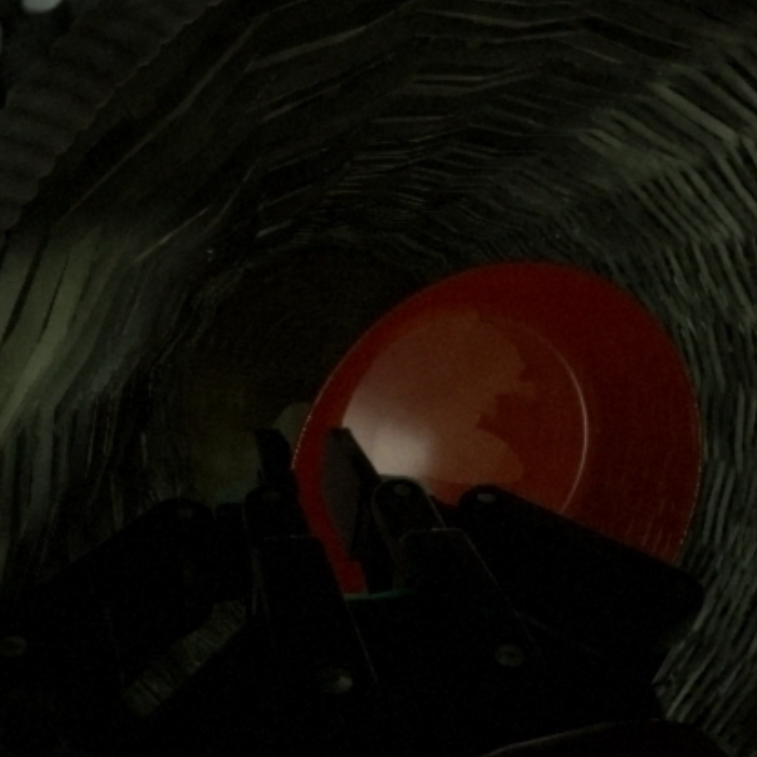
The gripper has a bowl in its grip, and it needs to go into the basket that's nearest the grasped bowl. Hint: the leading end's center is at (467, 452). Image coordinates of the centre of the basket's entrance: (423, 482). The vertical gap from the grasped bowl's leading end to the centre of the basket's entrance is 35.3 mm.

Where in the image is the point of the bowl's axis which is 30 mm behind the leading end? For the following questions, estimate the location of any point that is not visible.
(497, 483)

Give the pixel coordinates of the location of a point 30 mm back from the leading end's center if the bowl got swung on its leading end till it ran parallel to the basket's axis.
(502, 482)

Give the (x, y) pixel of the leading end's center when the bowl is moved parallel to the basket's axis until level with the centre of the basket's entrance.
(435, 426)

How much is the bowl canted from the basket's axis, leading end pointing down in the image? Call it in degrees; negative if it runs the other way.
0

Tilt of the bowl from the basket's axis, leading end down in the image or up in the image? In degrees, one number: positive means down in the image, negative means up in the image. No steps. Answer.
0

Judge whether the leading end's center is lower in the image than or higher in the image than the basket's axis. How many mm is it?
Higher, 22.1 mm

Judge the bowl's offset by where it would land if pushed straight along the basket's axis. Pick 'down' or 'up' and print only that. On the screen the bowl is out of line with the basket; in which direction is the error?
up

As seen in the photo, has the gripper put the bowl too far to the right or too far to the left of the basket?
It has put it too far to the right.

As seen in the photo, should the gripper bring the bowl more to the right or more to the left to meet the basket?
It should bring it more to the left.

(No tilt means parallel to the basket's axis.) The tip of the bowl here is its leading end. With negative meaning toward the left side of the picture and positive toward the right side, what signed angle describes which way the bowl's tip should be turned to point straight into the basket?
-3°

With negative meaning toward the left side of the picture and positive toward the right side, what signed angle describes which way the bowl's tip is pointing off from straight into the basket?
+3°
